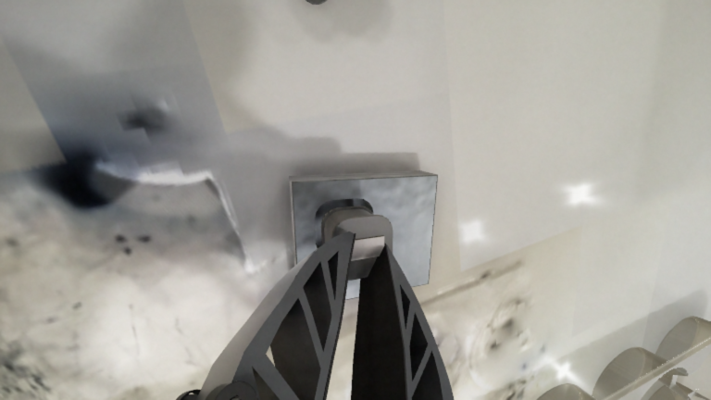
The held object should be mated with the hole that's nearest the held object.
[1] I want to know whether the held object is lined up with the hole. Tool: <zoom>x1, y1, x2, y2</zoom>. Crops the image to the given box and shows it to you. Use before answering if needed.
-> <zoom>270, 150, 390, 270</zoom>
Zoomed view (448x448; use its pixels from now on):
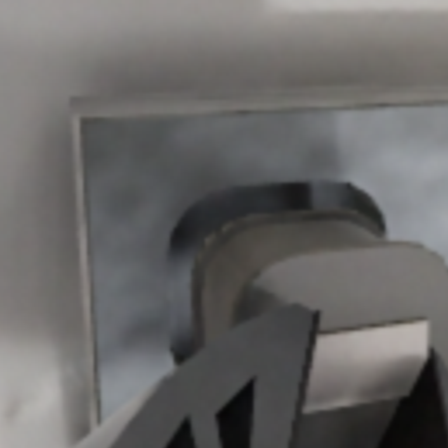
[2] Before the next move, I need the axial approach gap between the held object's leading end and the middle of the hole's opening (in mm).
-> 10 mm
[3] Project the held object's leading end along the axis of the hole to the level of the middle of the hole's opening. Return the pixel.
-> [273, 285]
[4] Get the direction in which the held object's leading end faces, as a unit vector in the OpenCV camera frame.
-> [-0.34, -0.17, 0.93]
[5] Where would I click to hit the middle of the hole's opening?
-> [281, 291]
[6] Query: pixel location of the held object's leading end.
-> [294, 312]
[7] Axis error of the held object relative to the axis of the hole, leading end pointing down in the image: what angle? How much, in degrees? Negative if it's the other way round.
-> +4
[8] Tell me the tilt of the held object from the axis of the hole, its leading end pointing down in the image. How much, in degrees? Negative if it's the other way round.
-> +4
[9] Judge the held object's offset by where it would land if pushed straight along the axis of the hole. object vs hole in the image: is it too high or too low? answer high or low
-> high
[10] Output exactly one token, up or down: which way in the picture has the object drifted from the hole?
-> up
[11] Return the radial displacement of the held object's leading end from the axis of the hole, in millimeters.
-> 2 mm
